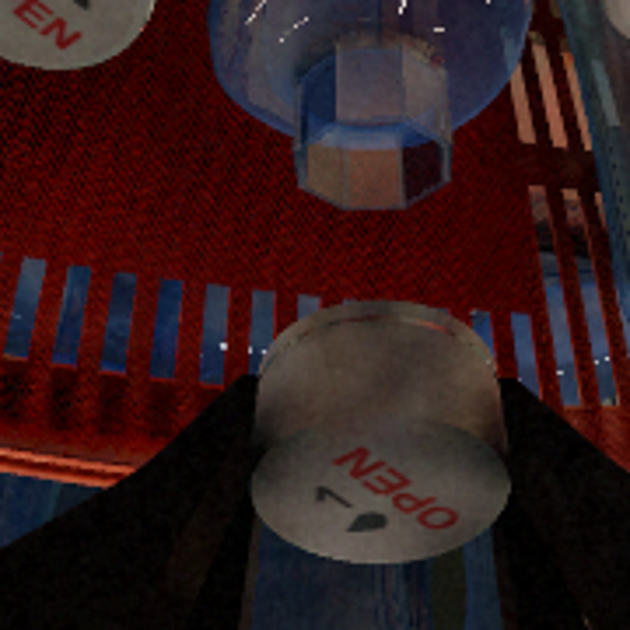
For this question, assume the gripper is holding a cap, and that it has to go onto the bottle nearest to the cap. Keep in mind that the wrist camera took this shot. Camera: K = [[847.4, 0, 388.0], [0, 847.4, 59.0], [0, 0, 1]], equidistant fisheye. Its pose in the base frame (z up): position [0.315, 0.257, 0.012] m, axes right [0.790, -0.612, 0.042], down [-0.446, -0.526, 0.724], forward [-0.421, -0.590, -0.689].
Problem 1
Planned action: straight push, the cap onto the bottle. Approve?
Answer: No. Swing the cap's rear end 22° farther from the camera, pivoting on its leading end. Shift the cap 1 mm right. Then guide it straight on.
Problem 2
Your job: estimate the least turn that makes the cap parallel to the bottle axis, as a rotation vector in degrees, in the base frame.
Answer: [18, -13, 0]
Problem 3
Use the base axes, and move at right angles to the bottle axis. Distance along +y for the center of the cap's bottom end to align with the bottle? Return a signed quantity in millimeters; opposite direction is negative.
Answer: -1
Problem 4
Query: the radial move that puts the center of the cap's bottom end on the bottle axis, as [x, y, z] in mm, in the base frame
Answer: [0.3, -0.6, 0.0]
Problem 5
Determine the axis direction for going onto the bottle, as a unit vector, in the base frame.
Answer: [0.00, 0.00, -1.00]
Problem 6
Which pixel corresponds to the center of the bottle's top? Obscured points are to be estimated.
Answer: [373, 166]
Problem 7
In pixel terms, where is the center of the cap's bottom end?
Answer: [377, 386]
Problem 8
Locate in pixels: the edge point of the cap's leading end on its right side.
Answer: [496, 381]
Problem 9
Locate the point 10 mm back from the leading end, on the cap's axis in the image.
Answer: [379, 442]
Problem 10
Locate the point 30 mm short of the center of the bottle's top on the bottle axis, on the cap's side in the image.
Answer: [380, 339]
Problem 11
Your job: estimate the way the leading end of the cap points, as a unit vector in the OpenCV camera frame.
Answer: [-0.03, -0.41, 0.91]
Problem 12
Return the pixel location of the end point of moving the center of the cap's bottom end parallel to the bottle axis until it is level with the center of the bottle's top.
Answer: [369, 165]
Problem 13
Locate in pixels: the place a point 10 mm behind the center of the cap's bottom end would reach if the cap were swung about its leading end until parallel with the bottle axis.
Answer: [380, 456]
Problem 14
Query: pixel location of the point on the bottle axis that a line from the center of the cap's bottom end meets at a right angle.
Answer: [382, 387]
